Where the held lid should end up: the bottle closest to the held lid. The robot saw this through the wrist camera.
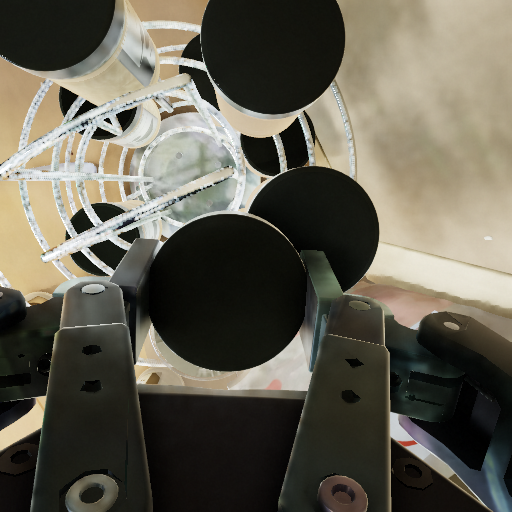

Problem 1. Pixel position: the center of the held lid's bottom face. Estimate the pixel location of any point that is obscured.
(228, 285)

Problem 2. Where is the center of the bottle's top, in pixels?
(204, 329)

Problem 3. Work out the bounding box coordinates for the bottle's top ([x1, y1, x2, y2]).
[153, 279, 255, 377]

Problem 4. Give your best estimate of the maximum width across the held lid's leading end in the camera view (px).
151

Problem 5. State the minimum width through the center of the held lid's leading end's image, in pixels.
146

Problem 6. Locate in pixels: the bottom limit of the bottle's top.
(205, 377)

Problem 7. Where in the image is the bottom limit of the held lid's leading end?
(229, 357)

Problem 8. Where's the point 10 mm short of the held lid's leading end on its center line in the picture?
(228, 293)

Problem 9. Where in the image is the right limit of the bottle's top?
(255, 328)

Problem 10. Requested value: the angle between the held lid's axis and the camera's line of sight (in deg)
13

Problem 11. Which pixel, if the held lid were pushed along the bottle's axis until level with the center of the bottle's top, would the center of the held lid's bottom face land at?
(230, 269)

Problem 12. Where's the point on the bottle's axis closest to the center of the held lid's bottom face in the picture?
(198, 356)

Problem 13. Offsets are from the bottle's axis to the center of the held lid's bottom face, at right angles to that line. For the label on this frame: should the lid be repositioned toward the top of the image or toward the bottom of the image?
Bottom

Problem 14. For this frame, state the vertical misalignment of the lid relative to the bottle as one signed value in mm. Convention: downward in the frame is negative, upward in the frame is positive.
+22.2 mm
